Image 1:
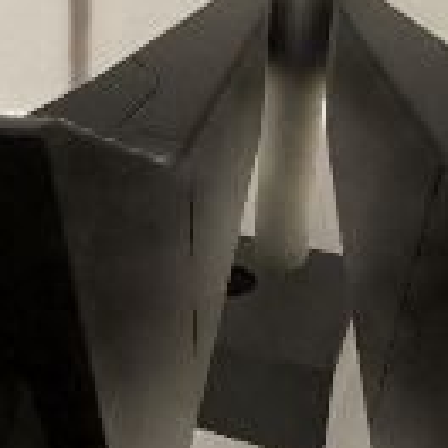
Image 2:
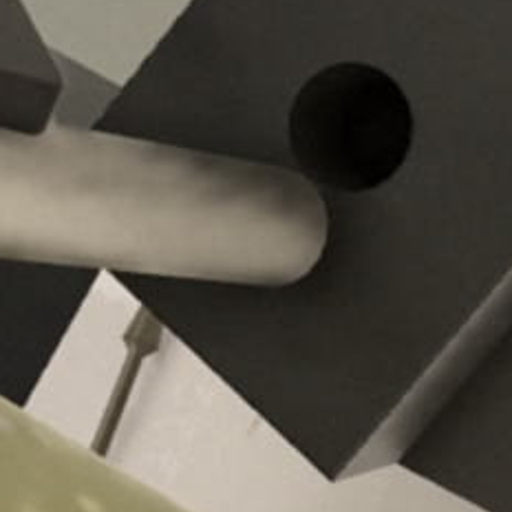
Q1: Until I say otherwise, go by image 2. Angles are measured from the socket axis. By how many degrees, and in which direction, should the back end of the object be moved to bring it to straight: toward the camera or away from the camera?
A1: 9°, toward the camera
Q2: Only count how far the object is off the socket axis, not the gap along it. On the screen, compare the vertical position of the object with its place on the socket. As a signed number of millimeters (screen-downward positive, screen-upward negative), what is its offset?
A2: +8.3 mm
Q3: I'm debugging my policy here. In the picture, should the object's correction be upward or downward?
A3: Upward
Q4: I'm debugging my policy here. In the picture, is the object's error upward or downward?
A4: Downward
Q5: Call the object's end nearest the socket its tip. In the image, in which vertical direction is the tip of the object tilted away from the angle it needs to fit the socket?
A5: Down
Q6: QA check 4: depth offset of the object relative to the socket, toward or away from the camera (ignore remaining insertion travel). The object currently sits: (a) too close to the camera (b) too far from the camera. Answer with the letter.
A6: b
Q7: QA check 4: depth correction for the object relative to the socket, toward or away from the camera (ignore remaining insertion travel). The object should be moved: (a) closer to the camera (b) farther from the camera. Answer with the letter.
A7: a
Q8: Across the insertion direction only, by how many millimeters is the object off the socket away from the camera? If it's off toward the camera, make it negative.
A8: +3.5 mm
